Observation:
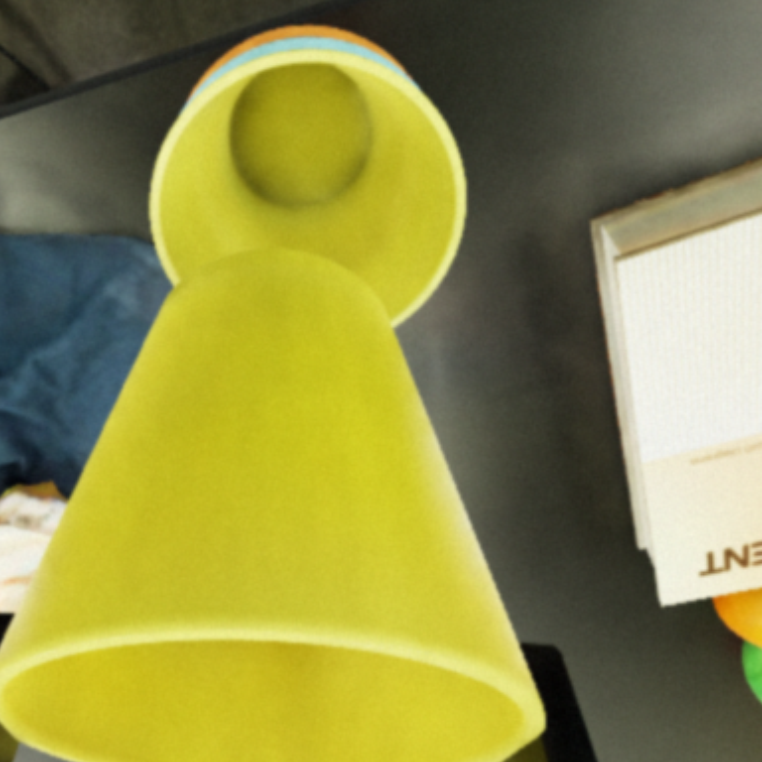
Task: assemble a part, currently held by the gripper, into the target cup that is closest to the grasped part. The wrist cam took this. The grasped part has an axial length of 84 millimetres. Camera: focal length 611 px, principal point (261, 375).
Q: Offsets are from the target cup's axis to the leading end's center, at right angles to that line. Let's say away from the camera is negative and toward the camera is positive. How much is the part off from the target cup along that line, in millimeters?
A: -19.9 mm

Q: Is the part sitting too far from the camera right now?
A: Yes

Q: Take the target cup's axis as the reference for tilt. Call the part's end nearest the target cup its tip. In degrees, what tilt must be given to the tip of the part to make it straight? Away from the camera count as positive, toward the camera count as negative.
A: +10°

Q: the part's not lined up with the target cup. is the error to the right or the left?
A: to the left

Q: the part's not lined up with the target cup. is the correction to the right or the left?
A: to the right

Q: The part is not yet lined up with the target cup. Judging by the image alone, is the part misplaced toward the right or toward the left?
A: Toward the left
